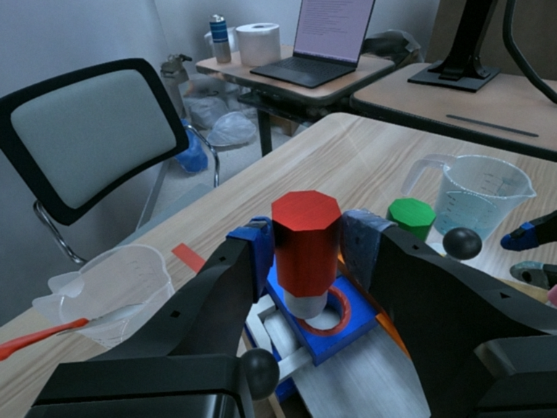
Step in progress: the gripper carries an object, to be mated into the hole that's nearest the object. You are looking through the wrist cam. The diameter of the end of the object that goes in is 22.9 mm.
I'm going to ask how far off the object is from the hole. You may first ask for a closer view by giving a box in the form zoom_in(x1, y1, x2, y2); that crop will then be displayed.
zoom_in(210, 140, 420, 350)
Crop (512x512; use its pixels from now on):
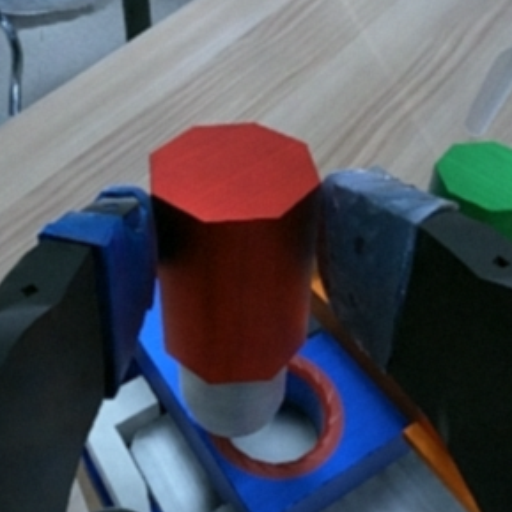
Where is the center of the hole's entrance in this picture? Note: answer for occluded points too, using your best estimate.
(272, 408)
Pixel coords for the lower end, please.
(231, 397)
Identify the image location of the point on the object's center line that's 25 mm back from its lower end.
(231, 321)
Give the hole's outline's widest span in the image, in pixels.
112
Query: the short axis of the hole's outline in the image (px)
100
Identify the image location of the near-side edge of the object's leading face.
(229, 439)
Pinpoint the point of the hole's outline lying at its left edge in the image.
(217, 404)
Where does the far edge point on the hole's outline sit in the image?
(272, 360)
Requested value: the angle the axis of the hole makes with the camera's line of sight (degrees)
29
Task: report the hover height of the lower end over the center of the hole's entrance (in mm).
9.7
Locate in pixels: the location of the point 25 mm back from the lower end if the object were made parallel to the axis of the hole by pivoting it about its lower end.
(231, 331)
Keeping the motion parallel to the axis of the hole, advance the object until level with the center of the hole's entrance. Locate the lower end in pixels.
(231, 418)
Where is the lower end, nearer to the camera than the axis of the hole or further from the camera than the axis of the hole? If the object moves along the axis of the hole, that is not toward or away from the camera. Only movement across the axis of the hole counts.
Nearer
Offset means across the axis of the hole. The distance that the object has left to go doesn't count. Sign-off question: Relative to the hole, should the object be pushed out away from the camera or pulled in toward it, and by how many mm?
Out away from the camera, 3.4 mm
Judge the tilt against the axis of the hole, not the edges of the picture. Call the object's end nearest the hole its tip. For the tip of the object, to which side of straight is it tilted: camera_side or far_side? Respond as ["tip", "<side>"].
["tip", "camera_side"]
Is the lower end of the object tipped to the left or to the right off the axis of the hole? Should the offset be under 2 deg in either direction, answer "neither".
neither
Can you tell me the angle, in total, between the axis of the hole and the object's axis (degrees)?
6
